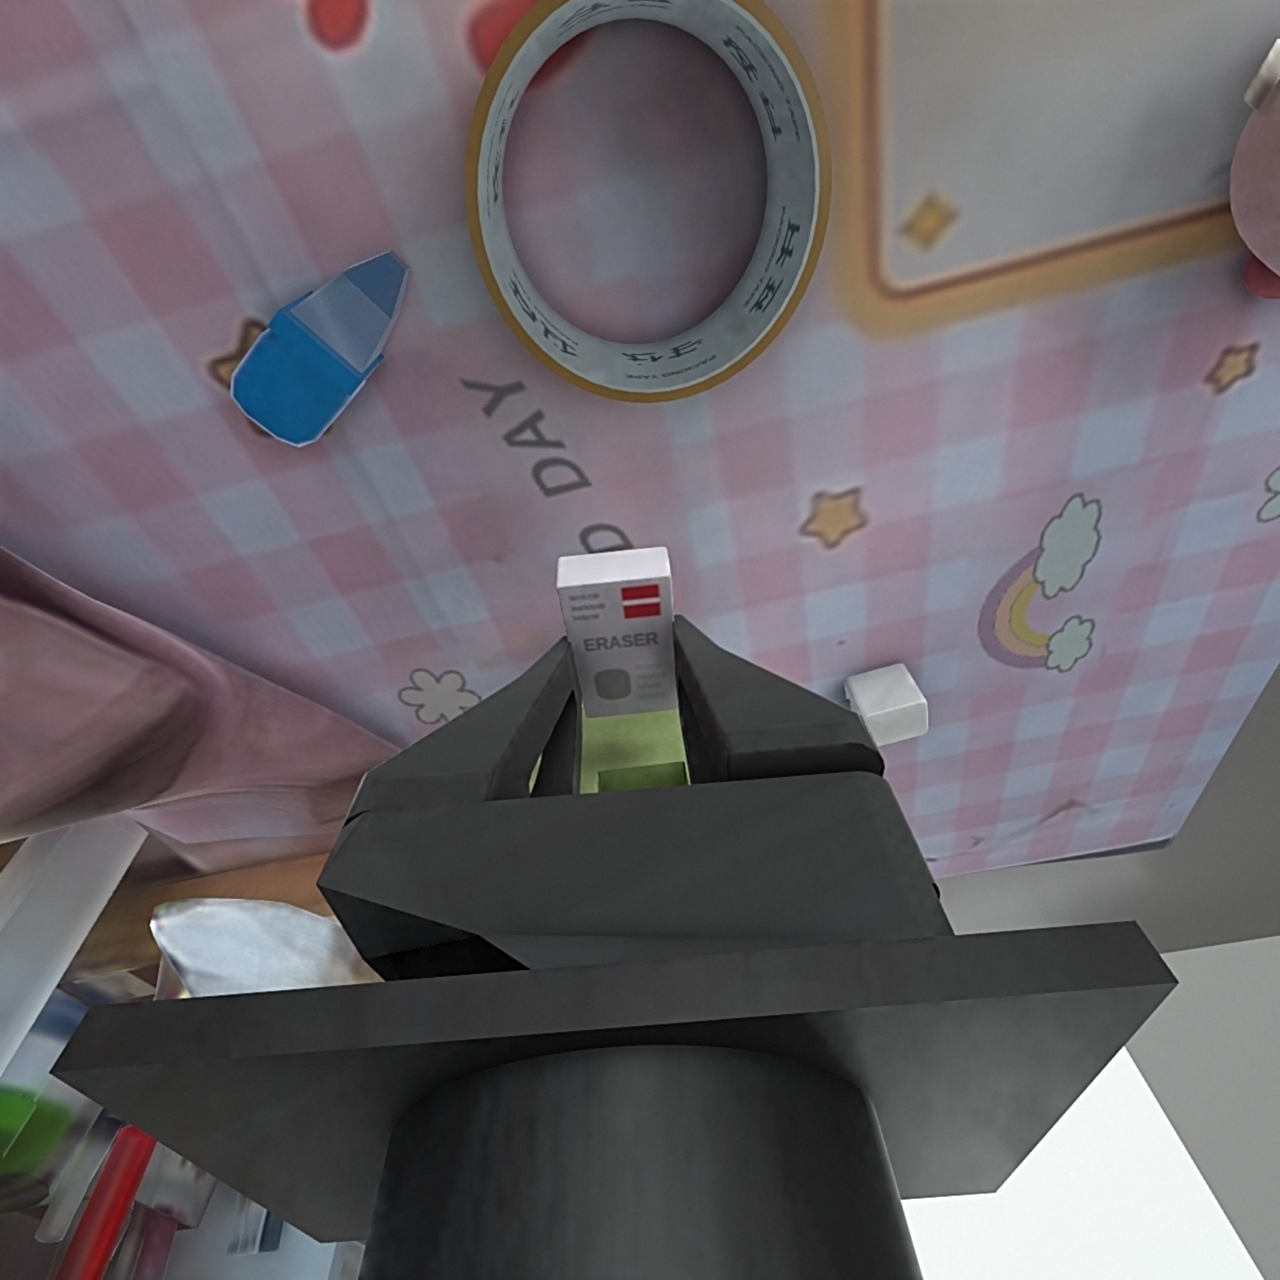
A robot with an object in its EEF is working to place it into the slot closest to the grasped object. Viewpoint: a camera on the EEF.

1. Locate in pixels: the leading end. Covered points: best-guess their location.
[631, 699]
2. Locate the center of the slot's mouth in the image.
[642, 783]
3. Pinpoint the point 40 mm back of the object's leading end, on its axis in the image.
[615, 586]
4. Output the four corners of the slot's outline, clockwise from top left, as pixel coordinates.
[597, 771], [684, 760], [690, 795], [598, 806]
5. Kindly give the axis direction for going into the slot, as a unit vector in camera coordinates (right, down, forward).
[0.09, 0.77, 0.63]
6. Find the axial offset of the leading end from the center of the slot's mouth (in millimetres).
31.9 mm
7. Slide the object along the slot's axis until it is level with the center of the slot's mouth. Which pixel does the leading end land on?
[641, 774]
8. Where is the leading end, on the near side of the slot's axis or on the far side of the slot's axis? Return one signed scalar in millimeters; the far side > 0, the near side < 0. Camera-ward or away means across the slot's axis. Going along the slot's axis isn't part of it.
3.4
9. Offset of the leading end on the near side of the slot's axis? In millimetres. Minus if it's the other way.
-3.4
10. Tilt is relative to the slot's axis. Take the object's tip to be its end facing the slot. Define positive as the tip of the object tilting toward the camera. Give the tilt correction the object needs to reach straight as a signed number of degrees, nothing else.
5.6
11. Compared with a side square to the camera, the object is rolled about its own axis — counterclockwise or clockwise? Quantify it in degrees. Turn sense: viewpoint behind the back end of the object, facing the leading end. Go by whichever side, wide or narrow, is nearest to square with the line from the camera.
clockwise, 3.1 degrees
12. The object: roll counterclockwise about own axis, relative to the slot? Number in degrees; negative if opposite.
-1.1
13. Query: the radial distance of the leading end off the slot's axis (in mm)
3.4 mm
